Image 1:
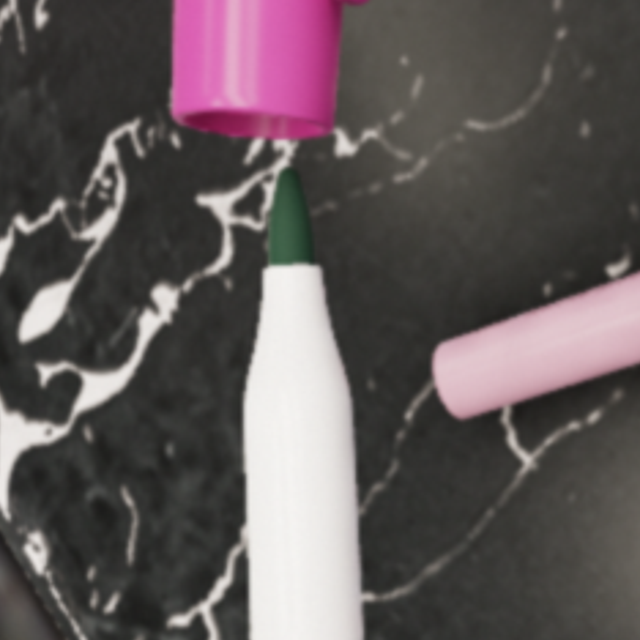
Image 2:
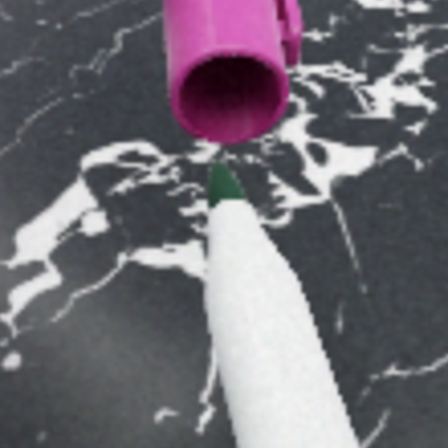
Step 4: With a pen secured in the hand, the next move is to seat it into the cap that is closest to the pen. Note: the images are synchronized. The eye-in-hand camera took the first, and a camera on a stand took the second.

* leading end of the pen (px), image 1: (288, 166)
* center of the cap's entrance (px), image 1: (252, 125)
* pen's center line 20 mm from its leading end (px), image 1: (299, 453)
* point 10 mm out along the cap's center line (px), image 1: (245, 281)
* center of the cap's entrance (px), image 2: (230, 98)
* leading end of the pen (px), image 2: (217, 163)
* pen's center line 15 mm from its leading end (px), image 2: (249, 286)
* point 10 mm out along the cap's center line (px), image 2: (240, 171)
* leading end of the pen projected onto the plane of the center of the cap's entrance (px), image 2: (215, 152)
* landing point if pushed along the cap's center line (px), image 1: (289, 141)
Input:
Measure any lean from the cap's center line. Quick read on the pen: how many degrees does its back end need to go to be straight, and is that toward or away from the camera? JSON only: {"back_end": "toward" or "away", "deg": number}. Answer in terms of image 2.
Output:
{"back_end": "toward", "deg": 3}
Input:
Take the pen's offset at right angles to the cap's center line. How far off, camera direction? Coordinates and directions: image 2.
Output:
6 mm too far from the camera.
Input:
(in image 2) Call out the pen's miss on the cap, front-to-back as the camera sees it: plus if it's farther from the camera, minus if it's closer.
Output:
+6 mm
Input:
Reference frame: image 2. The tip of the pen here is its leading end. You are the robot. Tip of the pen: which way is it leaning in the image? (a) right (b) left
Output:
b
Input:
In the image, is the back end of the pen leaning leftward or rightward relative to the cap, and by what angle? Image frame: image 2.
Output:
Rightward, 5°
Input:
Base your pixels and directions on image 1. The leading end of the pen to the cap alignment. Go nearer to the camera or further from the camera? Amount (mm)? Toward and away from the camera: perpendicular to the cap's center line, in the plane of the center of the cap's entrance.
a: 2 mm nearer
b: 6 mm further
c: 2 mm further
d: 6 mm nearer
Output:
d
